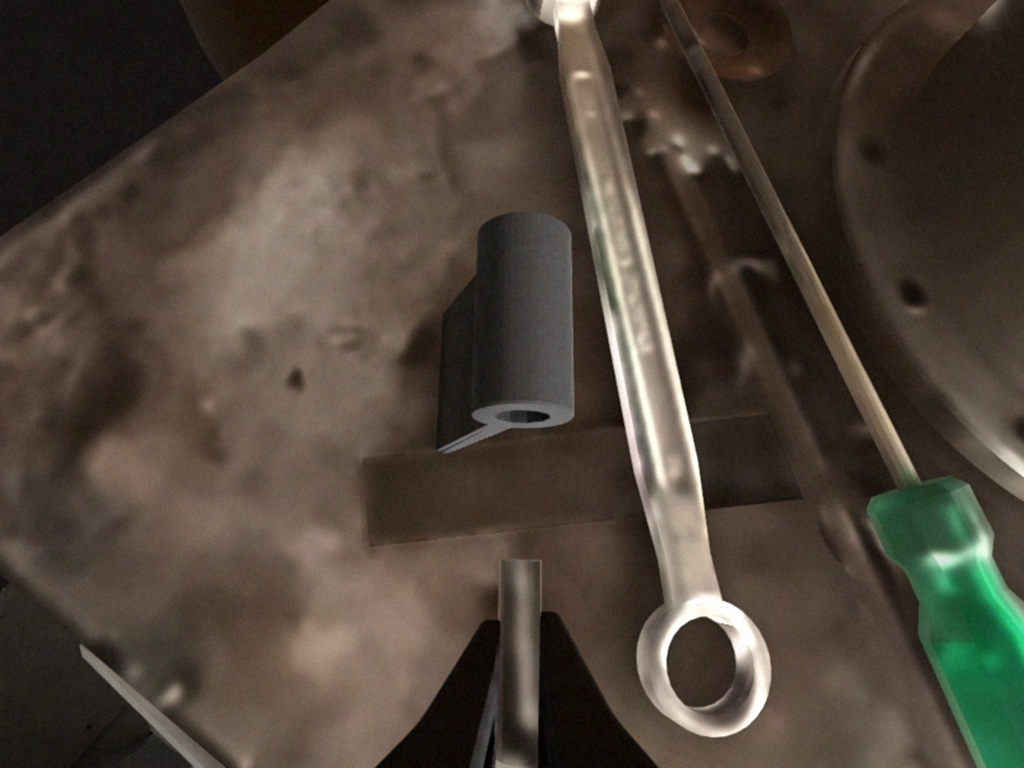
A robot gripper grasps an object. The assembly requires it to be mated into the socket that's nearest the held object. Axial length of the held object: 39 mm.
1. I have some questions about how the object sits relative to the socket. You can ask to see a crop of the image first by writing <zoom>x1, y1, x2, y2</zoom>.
<zoom>330, 270, 770, 710</zoom>
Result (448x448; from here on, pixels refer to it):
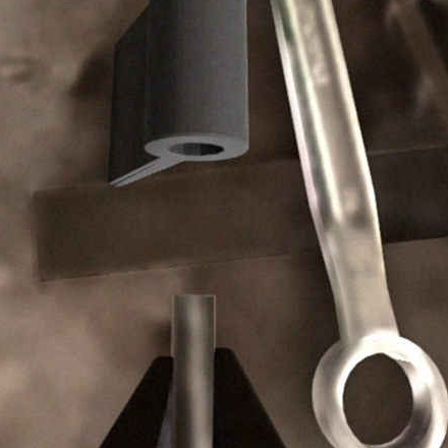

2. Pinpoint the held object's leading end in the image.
(193, 295)

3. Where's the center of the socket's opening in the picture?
(195, 149)

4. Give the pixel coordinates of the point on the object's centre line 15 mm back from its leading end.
(193, 383)

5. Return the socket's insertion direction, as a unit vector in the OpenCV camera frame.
[0.01, -0.96, 0.29]

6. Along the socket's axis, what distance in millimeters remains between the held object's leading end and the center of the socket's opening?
28.0 mm

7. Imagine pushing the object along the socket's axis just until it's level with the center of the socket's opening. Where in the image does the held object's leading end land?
(195, 147)

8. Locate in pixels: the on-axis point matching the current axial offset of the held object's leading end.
(194, 295)

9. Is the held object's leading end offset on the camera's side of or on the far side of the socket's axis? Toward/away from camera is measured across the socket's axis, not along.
Camera's side

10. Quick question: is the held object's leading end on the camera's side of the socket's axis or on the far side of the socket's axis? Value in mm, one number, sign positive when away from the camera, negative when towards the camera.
-1.7
